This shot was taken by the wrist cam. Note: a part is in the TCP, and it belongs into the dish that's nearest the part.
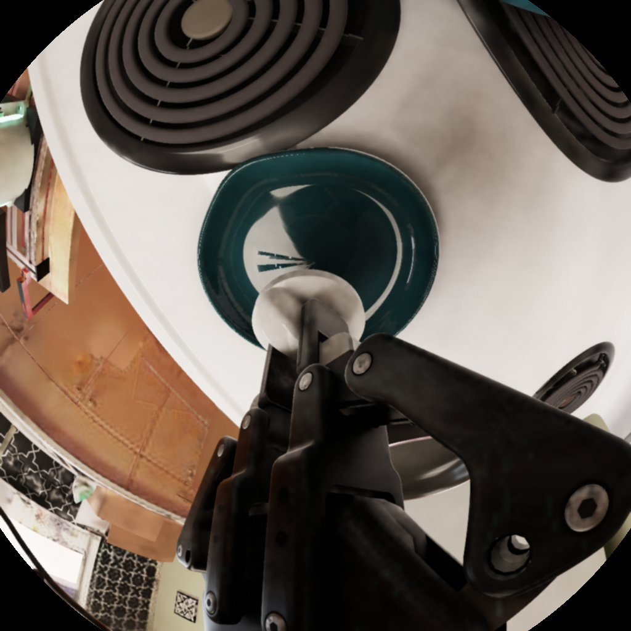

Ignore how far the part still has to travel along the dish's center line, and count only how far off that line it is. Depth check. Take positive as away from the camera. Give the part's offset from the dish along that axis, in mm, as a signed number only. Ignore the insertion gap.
+12.3

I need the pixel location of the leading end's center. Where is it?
[308, 318]

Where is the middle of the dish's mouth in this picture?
[316, 273]

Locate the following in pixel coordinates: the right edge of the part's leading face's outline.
[362, 321]

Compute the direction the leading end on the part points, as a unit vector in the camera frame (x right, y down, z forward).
[-0.03, -0.60, 0.80]

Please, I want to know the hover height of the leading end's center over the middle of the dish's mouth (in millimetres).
21.2 mm

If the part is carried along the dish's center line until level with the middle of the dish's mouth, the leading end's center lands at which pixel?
[311, 294]
